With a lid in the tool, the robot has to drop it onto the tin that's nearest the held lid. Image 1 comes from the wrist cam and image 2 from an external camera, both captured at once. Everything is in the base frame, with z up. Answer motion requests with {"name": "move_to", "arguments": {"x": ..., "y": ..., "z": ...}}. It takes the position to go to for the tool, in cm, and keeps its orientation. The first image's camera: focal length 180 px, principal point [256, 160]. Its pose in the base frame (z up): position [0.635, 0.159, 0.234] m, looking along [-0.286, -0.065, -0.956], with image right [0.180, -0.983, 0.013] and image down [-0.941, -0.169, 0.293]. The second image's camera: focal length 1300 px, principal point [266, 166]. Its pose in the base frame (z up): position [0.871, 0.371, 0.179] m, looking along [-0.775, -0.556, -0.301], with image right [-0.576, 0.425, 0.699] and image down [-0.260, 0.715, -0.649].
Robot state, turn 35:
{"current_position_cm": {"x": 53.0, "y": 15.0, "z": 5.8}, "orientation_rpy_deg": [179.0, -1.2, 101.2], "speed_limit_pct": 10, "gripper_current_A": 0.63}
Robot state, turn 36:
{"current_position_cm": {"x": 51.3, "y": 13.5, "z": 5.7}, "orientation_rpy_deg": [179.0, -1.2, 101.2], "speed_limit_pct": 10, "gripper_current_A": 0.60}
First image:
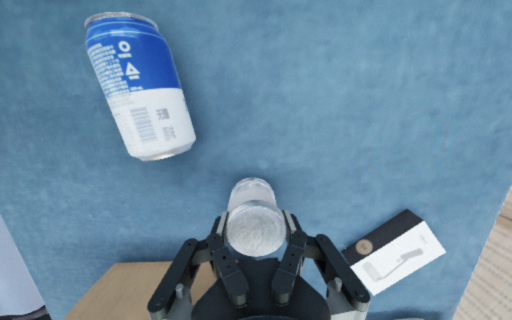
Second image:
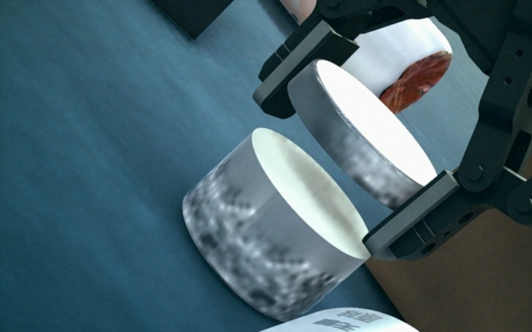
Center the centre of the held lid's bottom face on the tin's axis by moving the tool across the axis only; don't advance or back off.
{"name": "move_to", "arguments": {"x": 51.6, "y": 14.0, "z": 5.7}}
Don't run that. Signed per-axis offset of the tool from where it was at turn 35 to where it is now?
{"x": -1.7, "y": -1.5, "z": -0.1}
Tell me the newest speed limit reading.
10%
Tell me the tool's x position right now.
51.3 cm
